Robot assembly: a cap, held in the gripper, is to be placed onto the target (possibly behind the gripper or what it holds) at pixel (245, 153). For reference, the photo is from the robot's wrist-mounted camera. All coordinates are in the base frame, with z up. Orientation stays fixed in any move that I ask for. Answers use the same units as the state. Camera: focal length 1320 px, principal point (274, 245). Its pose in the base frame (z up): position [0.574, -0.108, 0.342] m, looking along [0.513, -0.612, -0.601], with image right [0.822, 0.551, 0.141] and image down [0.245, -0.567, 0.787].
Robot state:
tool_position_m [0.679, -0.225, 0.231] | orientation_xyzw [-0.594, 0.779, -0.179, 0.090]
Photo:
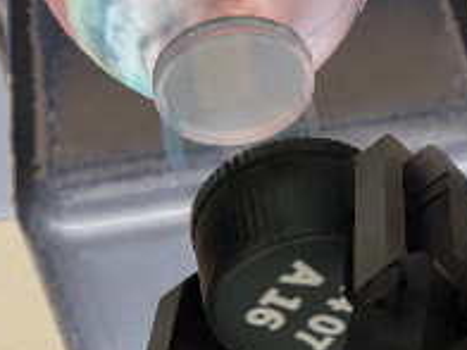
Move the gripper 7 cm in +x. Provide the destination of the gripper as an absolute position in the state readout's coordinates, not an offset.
[0.749, -0.225, 0.231]

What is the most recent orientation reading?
[-0.594, 0.779, -0.179, 0.090]

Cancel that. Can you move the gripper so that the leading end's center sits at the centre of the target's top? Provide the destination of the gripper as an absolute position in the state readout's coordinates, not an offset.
[0.675, -0.229, 0.217]
